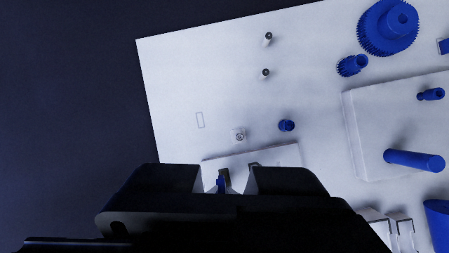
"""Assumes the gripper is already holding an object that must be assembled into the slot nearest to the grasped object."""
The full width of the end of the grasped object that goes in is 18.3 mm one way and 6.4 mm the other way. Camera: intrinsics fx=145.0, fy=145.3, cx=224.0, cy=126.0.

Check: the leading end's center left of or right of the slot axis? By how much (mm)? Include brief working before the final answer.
Leading end at (222, 182), slot at (224, 178)
Gap along the axis ≈ 3.1 mm
Pushed straight in, it lands at (222, 181)
Its miss has a component of 2.5 px left
Scale that way ≈ 0.86 px/mm
Offset = 2.5 / 0.86 = 2.9 mm
So: Left, 2.9 mm
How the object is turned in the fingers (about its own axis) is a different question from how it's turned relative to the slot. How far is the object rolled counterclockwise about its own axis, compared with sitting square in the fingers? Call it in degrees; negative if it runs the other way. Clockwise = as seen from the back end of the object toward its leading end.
12
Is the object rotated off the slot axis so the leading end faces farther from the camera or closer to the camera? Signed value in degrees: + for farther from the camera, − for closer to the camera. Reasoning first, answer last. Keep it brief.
Leading end at (222, 182)
10 mm back along its center line: (222, 187)
If it were straight, that would be at (222, 185)
The difference has a component of 1.9 px farther from the camera
At about 0.93 px/mm, that's 1.9 / 0.93 = 2.0 mm
Its back end leans asin(2.0 / 10) = 12° that way, so its leading end points closer to the camera
So: -12
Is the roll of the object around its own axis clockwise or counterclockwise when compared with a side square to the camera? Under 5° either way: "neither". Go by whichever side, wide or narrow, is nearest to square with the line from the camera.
Counterclockwise
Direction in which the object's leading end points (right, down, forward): [0.01, -0.21, 0.98]
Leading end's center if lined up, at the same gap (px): (224, 179)
